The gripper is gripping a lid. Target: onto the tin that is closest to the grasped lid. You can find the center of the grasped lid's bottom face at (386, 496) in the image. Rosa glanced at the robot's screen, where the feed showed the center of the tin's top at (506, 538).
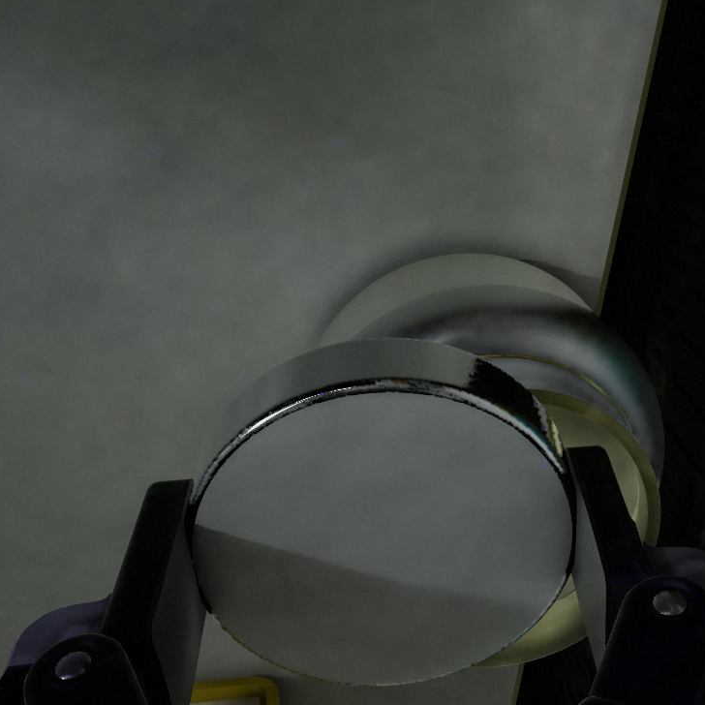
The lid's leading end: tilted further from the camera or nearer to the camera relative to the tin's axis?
nearer
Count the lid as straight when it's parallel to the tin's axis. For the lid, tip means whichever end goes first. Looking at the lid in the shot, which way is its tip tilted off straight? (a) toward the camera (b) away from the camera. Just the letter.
a
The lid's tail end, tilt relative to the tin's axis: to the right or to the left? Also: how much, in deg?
5 deg left
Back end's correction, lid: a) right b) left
a
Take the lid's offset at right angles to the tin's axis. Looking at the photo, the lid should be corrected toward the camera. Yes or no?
No
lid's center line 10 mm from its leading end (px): (387, 535)
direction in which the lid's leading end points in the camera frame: [-0.12, -0.48, 0.87]
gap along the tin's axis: 6 mm
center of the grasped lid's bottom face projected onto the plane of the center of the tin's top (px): (384, 480)
